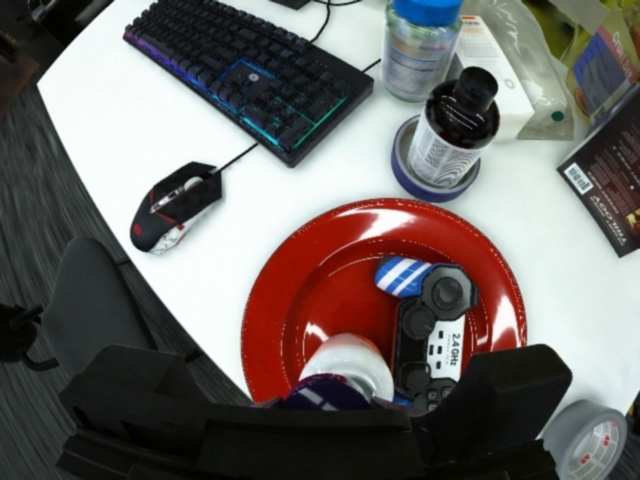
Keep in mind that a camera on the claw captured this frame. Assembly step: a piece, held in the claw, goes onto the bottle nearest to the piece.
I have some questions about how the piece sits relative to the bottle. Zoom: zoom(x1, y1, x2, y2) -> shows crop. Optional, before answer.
zoom(230, 320, 390, 480)
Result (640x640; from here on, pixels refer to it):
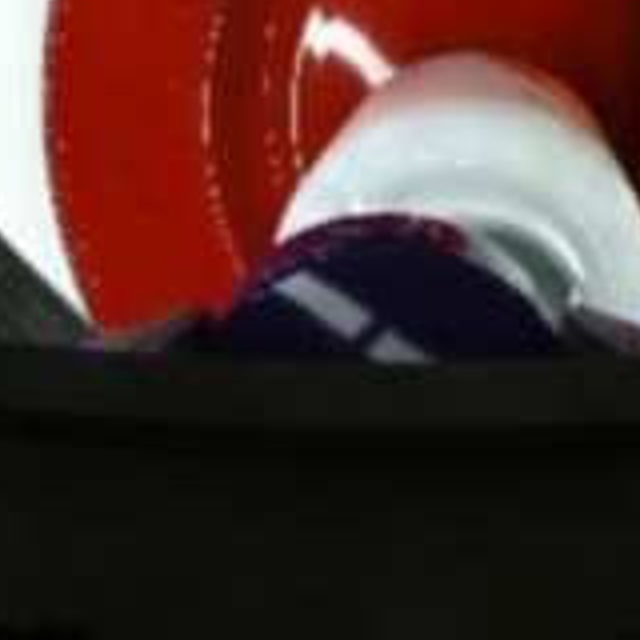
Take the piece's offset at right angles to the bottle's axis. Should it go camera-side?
Yes.
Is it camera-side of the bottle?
No.
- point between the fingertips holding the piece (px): (378, 334)
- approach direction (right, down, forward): [0.11, 0.19, 0.98]
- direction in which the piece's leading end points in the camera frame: [0.02, 0.18, 0.98]
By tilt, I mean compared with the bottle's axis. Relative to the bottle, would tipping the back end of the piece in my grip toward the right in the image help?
No
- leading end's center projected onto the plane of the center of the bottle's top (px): (392, 345)
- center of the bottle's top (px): (457, 342)
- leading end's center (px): (384, 376)
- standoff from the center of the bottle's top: 12.6 mm
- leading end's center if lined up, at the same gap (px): (454, 373)
